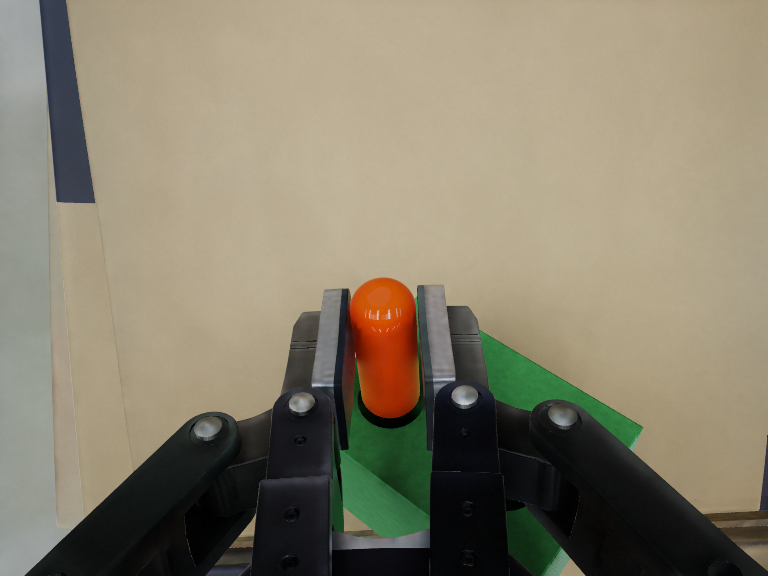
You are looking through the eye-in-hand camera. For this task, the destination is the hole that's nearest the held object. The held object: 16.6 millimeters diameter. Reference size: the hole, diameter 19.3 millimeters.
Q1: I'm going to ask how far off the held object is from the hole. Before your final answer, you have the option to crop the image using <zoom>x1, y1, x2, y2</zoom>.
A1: <zoom>230, 220, 490, 480</zoom>
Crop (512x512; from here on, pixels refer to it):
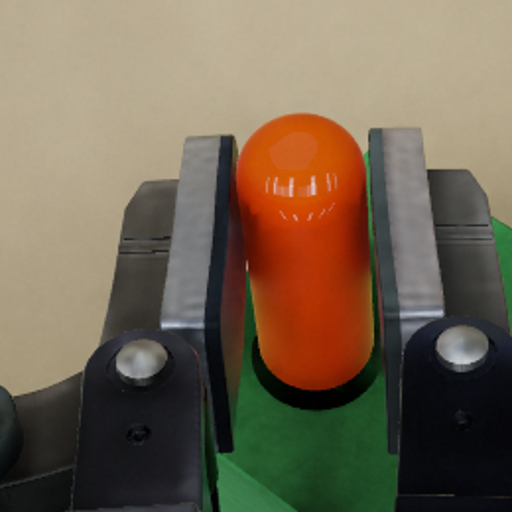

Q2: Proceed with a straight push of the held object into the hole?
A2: No. Tilt the held object's tail end 4° farther from the camera, pivoting on its leading end. Then slide it straight in.

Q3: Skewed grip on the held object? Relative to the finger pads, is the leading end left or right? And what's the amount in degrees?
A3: 0°
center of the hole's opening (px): (317, 351)
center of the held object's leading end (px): (316, 339)
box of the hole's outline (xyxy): [251, 296, 383, 410]
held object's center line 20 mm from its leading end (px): (309, 268)
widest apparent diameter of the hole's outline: 132 px
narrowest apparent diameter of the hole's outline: 113 px
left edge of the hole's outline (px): (250, 355)
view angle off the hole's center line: 32°
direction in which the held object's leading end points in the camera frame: [0.05, 0.59, 0.81]
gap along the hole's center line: 3 mm
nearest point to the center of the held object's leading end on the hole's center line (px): (316, 340)
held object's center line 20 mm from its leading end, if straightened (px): (311, 259)
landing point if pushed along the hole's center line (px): (317, 351)
